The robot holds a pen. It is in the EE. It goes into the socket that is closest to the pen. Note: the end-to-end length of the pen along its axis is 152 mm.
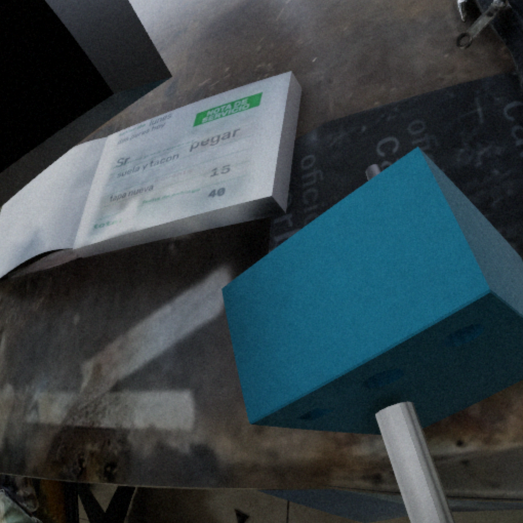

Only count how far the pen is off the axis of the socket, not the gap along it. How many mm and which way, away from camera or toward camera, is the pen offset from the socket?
3.1 mm away from the camera.
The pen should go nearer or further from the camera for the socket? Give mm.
Nearer, 3.1 mm.
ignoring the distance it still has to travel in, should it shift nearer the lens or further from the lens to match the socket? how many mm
nearer the lens, 3.1 mm
